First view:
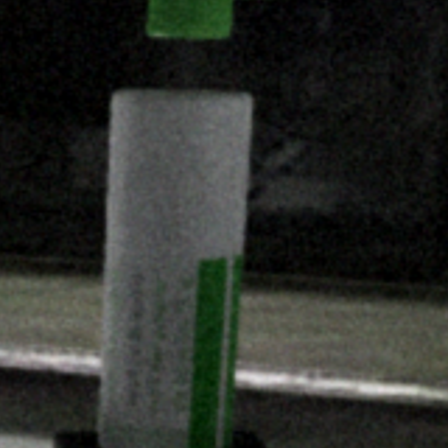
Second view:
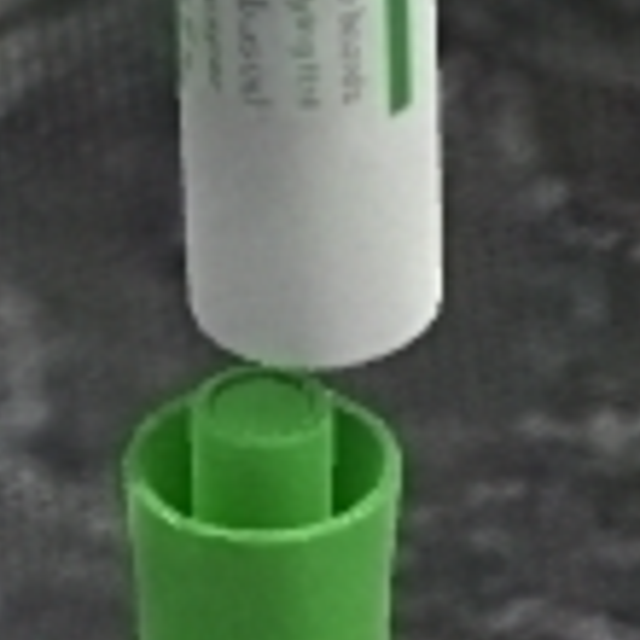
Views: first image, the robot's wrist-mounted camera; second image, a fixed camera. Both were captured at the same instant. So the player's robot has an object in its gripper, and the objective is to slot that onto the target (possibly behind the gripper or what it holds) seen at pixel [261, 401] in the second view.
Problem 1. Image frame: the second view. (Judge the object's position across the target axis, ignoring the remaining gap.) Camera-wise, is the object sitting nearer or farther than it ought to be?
farther

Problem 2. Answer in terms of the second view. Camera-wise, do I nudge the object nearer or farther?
nearer

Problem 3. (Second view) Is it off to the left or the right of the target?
right

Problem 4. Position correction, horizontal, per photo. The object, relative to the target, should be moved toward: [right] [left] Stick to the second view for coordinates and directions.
Left
